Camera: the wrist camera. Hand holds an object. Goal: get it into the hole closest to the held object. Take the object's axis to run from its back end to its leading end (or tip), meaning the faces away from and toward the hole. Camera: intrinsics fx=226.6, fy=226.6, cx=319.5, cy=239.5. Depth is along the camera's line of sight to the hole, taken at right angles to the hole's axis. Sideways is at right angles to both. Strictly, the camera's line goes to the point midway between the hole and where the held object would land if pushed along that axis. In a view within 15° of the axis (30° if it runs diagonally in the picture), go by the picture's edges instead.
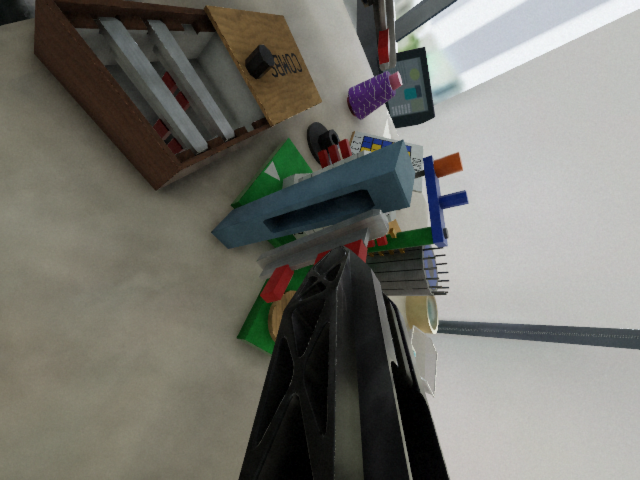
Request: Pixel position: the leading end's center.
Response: (315,242)
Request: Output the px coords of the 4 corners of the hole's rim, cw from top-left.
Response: (261,220), (366,187), (376,207), (272,233)
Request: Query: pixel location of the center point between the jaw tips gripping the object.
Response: (339,261)
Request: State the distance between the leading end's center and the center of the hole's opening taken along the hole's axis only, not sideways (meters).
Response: 0.0195 m
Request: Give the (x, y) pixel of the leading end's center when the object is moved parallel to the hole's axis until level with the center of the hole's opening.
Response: (326,220)
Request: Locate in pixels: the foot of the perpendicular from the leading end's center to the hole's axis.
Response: (297,236)
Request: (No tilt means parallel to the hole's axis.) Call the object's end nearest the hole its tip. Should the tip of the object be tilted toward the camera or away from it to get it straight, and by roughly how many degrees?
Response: Toward the camera, 11.5°
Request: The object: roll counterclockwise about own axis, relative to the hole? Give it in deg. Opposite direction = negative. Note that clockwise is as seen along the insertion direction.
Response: 3.2
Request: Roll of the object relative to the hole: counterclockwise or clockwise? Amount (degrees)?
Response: Counterclockwise, 3.2 deg
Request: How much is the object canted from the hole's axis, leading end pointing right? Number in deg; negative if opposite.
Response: -1.2
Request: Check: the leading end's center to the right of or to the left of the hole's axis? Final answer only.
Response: Right
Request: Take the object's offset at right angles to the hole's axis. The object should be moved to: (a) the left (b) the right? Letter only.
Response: a
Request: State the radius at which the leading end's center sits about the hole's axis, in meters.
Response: 0.0109 m
